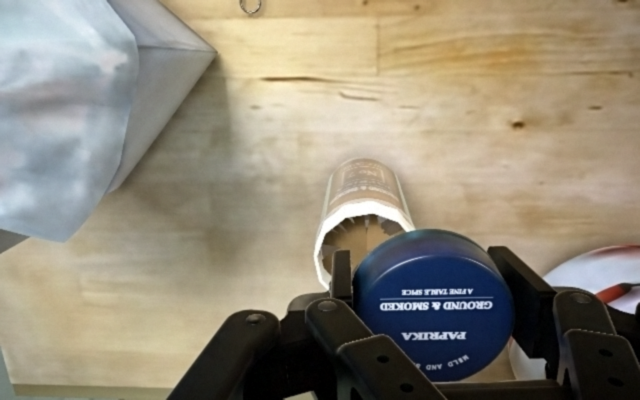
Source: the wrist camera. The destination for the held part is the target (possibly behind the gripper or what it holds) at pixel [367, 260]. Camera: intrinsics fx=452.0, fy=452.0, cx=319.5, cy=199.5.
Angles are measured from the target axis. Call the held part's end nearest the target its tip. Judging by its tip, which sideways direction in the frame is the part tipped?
Left
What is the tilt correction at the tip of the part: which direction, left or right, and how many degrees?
Right, 2°
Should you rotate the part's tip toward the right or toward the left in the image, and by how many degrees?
Toward the right, 2°
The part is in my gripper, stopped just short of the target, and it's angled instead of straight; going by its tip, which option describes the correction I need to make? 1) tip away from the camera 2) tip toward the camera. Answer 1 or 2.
1
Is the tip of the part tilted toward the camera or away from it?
toward
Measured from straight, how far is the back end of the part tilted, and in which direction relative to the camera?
5°, away from the camera
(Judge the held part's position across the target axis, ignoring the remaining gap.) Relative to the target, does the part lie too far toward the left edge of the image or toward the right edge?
It lies too far toward the right edge.
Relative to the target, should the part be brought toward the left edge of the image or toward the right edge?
It should be brought toward the left edge.
